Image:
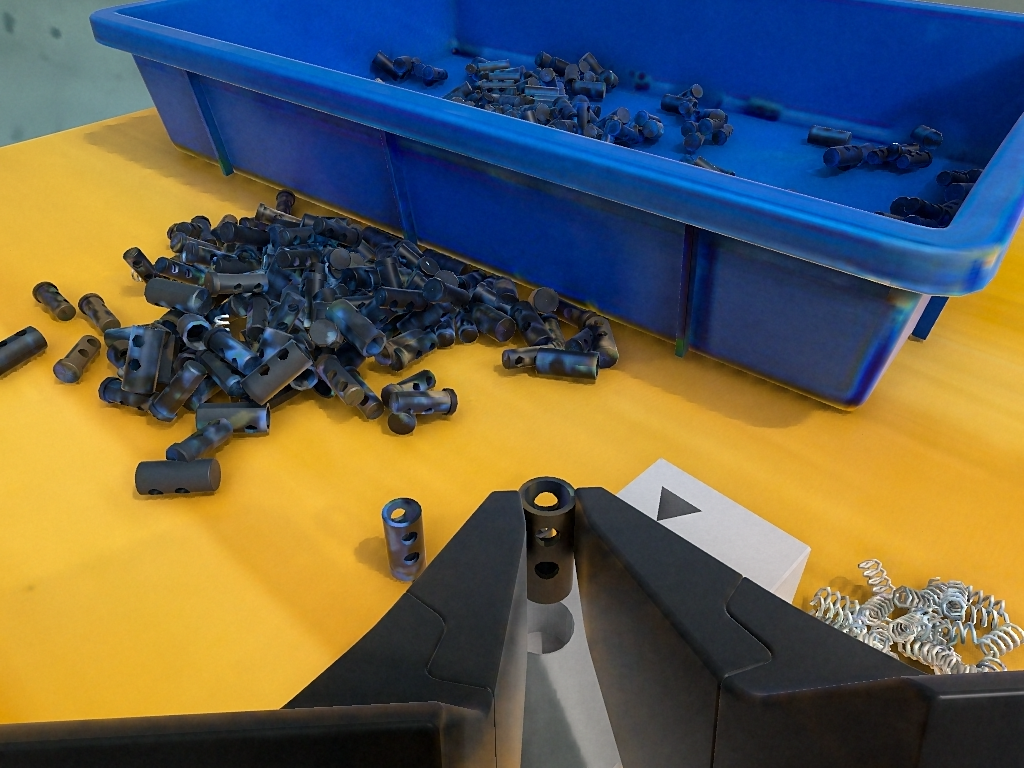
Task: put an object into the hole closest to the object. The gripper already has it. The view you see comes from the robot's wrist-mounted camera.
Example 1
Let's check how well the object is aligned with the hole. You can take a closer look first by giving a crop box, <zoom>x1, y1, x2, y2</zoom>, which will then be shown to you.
<zoom>410, 430, 730, 750</zoom>
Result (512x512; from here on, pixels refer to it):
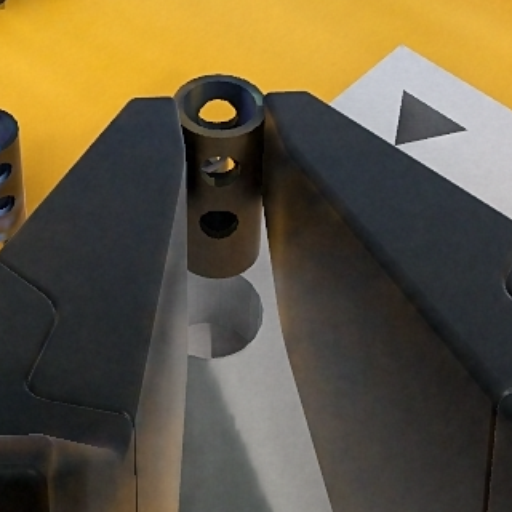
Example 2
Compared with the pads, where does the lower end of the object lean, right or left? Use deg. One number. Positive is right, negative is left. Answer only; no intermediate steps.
0
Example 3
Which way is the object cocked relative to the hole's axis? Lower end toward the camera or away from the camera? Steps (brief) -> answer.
If it were straight, the object would be seen about 37° from end-on
It's seen about 43° from end-on
Its tail end leans 43 - 37 = 6° away from the camera, so its lower end points toward the camera
Final answer: toward
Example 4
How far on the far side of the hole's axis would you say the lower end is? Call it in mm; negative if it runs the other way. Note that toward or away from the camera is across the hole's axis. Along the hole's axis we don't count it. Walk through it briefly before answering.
Lower end at x=216, y=247, hole at x=209, y=310
Gap along the axis ≈ 15.0 mm
Pushed straight in, it lands at x=213, y=337
Its miss has a component of 26.6 px toward the camera
Scale that way ≈ 8.34 px/mm
Offset = 26.6 / 8.34 = 3.2 mm
Final answer: -3.2
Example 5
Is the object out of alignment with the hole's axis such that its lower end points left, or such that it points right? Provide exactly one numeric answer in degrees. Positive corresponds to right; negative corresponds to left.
0
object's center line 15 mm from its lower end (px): x=218, y=130
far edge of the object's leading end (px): x=216, y=214
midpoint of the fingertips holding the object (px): x=207, y=150
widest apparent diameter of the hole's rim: 106 px
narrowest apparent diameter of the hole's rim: 92 px
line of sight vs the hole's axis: 34°
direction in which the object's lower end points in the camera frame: [0.01, 0.84, 0.54]
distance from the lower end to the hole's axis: 3.2 mm
